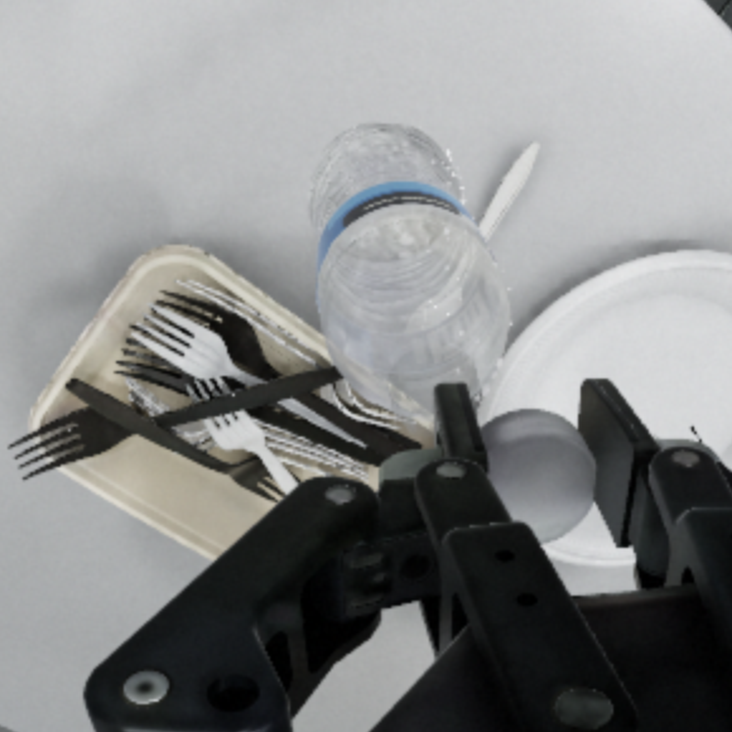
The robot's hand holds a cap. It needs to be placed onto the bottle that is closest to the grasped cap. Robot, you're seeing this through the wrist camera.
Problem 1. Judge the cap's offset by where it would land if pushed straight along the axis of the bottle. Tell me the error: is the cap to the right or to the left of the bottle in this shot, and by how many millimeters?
To the right, 15 millimeters
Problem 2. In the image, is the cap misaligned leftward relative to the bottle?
No
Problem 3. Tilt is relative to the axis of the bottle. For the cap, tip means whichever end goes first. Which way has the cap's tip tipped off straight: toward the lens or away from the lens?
Away from the lens, by 7°.
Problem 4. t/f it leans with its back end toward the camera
true
